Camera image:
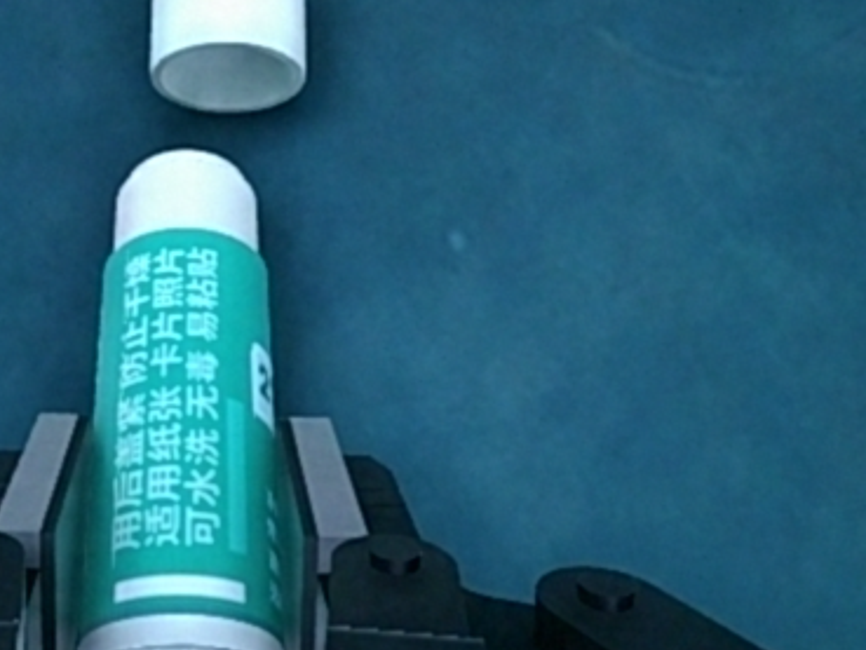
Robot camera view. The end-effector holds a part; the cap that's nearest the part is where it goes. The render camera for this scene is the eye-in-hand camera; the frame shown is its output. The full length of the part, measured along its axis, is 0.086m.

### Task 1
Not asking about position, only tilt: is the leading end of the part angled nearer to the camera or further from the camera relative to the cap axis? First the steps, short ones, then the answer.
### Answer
If it were straight, the part would be seen about 68° from end-on
It's seen about 49° from end-on
Its back end leans 68 - 49 = 19° nearer to the camera, so its leading end points further from the camera
Answer: further
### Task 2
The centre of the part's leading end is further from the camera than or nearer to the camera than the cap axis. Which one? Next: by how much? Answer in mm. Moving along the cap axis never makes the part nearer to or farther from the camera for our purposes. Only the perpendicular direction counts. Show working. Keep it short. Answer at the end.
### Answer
Leading end at (186, 190), cap at (227, 79)
Gap along the axis ≈ 19.4 mm
Pushed straight in, it lands at (189, 79)
Its miss has a component of 0.9 px further from the camera
Scale that way ≈ 2.82 px/mm
Offset = 0.9 / 2.82 = 0.3 mm
Answer: further, 0.3 mm
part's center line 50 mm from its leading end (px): (182, 483)
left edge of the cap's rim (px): (160, 78)
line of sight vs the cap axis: 63°
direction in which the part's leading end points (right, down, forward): [0.01, -0.76, 0.65]
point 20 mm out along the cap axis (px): (226, 193)
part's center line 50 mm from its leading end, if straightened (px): (178, 518)
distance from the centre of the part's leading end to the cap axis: 6.2 mm
